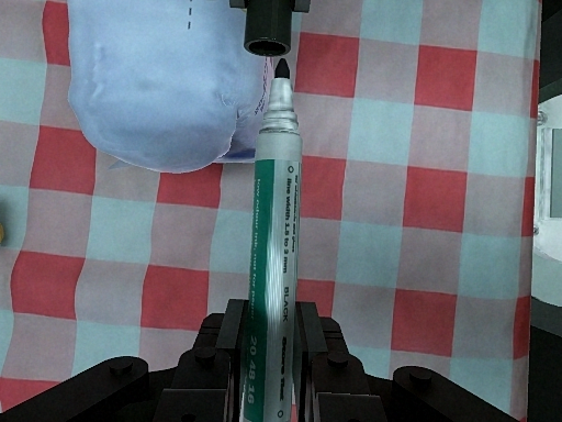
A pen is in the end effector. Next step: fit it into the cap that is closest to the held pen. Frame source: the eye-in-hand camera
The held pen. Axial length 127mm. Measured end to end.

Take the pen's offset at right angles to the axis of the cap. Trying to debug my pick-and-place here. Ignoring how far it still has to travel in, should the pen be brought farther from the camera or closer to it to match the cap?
Farther

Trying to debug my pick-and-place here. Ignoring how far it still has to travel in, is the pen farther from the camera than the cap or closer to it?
Closer

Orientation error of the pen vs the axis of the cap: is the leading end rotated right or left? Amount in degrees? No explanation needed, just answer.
Left, 1 degree

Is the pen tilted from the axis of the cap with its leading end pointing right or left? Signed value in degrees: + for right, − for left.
-1

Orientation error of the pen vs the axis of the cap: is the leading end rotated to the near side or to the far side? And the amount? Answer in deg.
Far side, 1 degree

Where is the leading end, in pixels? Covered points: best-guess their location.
(282, 58)

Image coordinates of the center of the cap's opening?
(267, 48)

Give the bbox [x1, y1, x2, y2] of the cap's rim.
[248, 41, 285, 55]

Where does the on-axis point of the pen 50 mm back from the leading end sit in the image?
(276, 206)

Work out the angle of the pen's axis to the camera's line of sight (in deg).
70 degrees

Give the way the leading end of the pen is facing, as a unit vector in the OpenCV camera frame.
[0.04, -1.00, 0.04]

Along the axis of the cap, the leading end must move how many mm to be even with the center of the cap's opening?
4 mm

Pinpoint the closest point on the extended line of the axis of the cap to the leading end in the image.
(266, 60)

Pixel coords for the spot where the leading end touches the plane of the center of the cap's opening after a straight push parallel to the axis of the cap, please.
(283, 47)

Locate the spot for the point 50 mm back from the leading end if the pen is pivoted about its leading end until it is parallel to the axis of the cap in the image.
(275, 206)
